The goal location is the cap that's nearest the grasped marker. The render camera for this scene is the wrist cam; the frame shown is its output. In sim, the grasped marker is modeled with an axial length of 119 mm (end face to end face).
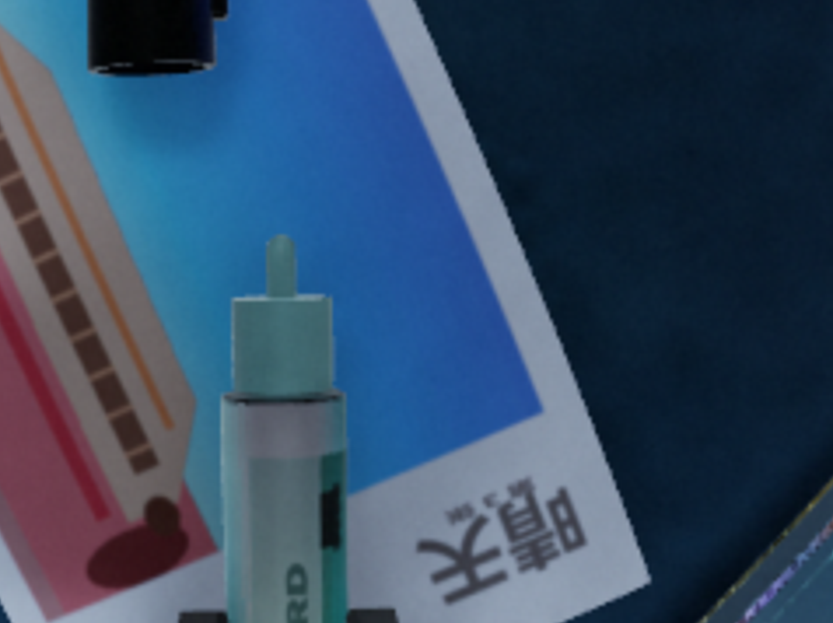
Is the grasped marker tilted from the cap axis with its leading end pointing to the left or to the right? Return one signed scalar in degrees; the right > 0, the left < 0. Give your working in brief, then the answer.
Leading end at [281, 234]
30 mm back along its center line: [284, 472]
If it were straight, that would be at [289, 470]
The difference has a component of 4.8 px to the left
At about 7.85 px/mm, that's 4.8 / 7.85 = 0.6 mm
Its back end leans asin(0.6 / 30) = 1° that way, so its leading end points to the right
Final answer: +1
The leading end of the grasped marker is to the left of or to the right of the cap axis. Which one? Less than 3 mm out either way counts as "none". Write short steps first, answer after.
Leading end at [281, 234], cap at [152, 69]
Gap along the axis ≈ 21.6 mm
Pushed straight in, it lands at [275, 61]
Its miss has a component of 123.5 px to the right
Scale that way ≈ 8.06 px/mm
Offset = 123.5 / 8.06 = 15.3 mm
Final answer: right
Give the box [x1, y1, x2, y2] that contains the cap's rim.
[96, 62, 207, 75]
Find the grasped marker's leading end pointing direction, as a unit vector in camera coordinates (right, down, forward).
[-0.01, -0.98, -0.18]
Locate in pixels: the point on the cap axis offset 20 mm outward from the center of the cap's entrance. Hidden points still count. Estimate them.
[157, 226]
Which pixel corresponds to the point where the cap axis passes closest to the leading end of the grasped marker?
[158, 239]
